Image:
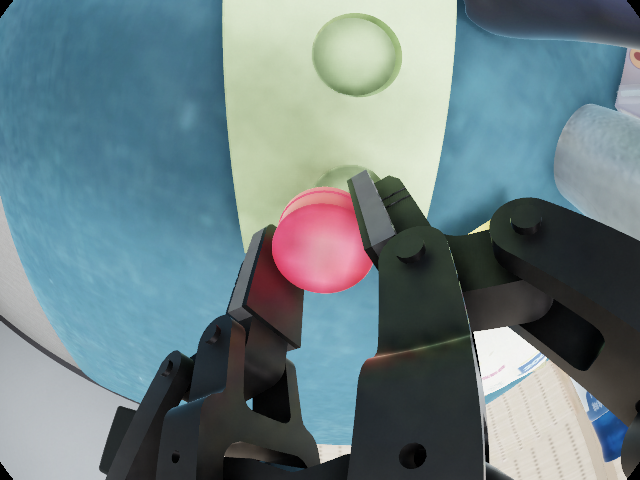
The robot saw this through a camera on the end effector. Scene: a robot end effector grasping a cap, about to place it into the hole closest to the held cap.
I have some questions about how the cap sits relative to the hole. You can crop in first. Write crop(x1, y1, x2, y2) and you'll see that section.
crop(250, 100, 450, 300)
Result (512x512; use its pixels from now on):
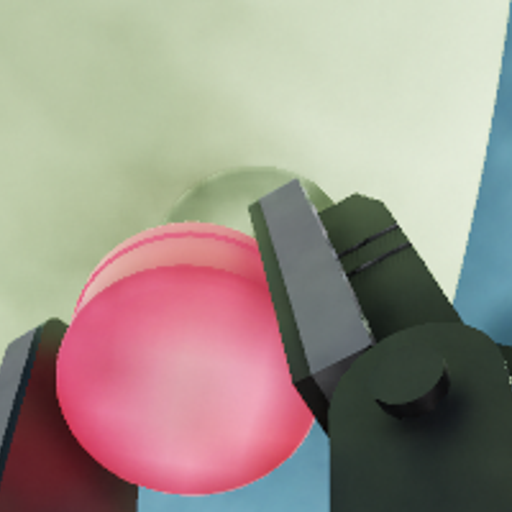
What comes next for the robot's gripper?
Swing the cap's back end 3 degrees right and 6 degrees away from the camera, pivoting on its leading end. Move the cap 10.1 mm right and 3.9 mm away from the camera. Then slide it straight in.
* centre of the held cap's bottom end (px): (193, 335)
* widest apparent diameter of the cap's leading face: 236 px
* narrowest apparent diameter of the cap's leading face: 210 px
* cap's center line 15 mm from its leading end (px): (186, 397)
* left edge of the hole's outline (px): (156, 273)
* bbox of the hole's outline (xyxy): [154, 165, 349, 341]
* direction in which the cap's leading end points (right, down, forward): [0.07, -0.48, 0.87]
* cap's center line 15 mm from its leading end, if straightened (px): (197, 408)
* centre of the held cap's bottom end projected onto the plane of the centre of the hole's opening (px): (189, 246)
